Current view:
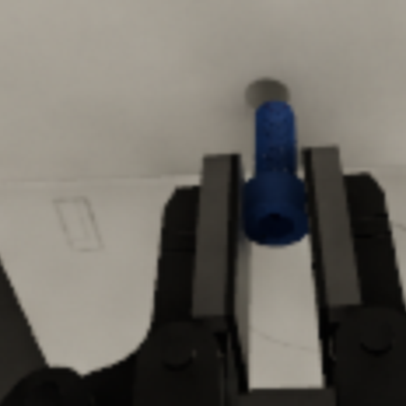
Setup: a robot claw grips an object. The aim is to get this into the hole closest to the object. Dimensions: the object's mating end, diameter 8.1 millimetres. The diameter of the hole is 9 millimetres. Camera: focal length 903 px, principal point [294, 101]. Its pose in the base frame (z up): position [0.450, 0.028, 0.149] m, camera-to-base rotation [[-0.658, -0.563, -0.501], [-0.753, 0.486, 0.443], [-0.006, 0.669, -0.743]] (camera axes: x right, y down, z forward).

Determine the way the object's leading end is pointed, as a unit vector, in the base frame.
[0.04, -0.01, -1.00]
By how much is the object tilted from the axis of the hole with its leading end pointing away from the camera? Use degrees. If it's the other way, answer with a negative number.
-2
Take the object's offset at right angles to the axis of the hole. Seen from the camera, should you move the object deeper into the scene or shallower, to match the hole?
Shallower
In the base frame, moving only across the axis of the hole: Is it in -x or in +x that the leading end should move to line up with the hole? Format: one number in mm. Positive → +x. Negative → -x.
3
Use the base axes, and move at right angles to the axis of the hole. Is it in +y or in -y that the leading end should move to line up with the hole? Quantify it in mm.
0 mm
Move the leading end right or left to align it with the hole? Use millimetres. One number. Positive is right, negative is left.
-2
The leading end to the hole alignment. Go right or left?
left
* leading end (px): [275, 115]
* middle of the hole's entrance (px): [267, 96]
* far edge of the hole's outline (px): [266, 112]
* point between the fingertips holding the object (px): [275, 212]
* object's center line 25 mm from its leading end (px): [275, 212]
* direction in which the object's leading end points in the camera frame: [-0.02, -0.70, 0.72]
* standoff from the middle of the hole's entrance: 3 mm
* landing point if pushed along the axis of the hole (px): [275, 103]
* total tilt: 3°
